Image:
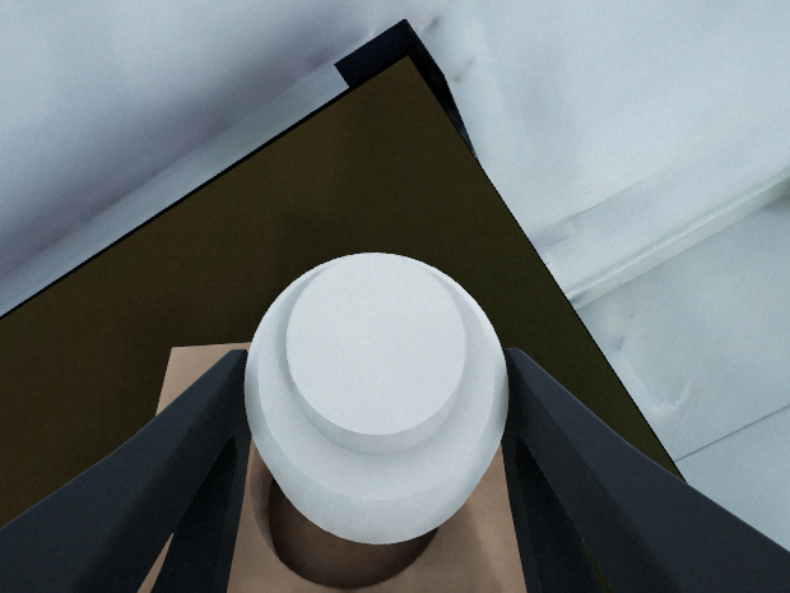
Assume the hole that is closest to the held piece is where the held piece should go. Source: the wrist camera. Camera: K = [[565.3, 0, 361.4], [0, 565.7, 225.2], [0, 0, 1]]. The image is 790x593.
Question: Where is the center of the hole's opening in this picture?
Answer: (349, 466)

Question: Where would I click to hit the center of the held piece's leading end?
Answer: (375, 404)

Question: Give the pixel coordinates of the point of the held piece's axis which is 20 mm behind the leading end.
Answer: (374, 368)

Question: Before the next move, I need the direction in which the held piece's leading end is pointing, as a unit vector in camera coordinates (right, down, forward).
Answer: [0.03, 0.55, 0.83]

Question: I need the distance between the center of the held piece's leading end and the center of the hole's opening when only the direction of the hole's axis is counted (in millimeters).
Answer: 30.4

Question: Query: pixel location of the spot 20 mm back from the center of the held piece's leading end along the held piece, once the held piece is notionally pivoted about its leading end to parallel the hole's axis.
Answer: (368, 349)

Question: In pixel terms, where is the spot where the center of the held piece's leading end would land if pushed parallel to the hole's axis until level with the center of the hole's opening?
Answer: (384, 464)

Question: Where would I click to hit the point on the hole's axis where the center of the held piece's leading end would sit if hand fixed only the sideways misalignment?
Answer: (333, 406)

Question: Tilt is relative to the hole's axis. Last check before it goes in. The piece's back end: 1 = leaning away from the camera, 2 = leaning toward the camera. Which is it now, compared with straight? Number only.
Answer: 2

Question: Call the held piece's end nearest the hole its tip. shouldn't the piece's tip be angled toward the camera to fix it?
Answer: yes

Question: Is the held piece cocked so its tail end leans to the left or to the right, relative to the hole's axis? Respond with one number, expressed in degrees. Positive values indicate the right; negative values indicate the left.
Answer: 1

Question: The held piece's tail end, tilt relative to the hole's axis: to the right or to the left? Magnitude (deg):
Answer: 1 degree right
